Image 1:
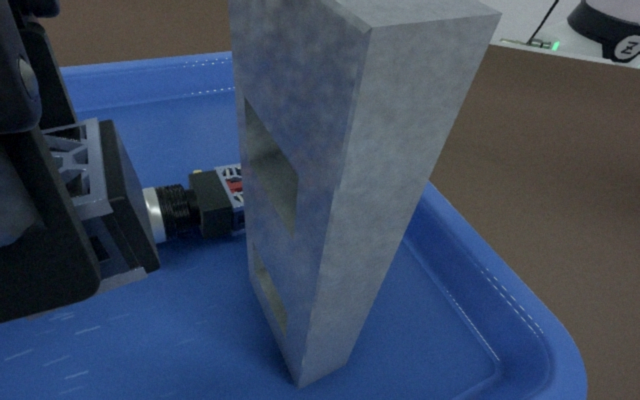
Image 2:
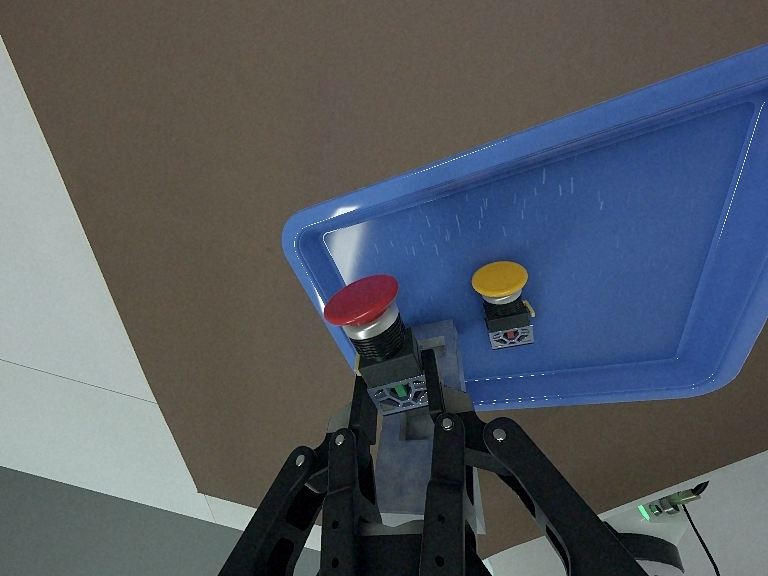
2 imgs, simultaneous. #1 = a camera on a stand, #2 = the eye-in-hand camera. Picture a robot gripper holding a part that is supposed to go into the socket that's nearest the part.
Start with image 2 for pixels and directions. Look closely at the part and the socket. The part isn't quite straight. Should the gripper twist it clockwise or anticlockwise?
clockwise
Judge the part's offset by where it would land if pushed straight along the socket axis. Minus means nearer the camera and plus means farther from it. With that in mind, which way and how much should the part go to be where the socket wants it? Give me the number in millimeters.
+2.8 mm
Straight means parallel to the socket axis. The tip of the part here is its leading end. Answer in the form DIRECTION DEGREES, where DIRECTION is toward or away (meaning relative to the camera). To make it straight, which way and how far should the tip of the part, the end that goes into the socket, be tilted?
away 2.8
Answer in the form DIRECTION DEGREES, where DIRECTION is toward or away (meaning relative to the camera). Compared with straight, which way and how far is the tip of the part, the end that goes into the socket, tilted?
toward 2.8
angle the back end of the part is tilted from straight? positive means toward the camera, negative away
-2.8°
